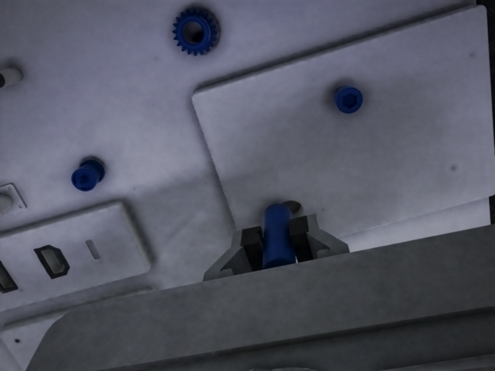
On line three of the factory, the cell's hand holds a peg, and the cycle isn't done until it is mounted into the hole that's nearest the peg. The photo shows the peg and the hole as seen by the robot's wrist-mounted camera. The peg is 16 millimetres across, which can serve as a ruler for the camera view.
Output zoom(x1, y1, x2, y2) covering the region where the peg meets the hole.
zoom(240, 180, 340, 280)
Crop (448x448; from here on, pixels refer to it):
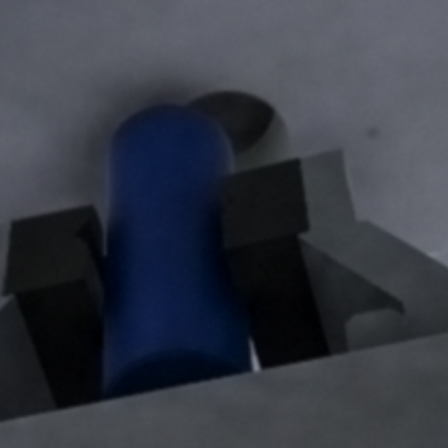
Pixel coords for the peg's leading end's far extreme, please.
(181, 206)
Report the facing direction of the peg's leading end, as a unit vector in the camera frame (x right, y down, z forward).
[0.05, -0.48, 0.87]
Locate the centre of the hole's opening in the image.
(225, 150)
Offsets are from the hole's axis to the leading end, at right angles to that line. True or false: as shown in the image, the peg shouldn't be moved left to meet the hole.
True
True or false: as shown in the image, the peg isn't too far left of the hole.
False
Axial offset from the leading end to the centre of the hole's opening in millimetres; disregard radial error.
4.8 mm
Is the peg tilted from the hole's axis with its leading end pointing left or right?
right
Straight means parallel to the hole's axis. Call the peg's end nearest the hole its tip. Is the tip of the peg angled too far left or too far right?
Too far right
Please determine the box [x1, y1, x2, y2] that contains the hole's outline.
[161, 91, 288, 205]
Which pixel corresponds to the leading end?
(169, 155)
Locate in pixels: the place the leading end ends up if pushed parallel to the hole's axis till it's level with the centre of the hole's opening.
(166, 139)
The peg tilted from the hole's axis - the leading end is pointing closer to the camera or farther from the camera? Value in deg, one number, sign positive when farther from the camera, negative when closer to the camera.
-5
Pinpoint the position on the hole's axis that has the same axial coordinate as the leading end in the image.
(229, 167)
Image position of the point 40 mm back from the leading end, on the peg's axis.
(177, 357)
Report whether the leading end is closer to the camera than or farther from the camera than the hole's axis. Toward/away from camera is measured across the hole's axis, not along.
closer
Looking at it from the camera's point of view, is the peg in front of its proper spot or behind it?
front
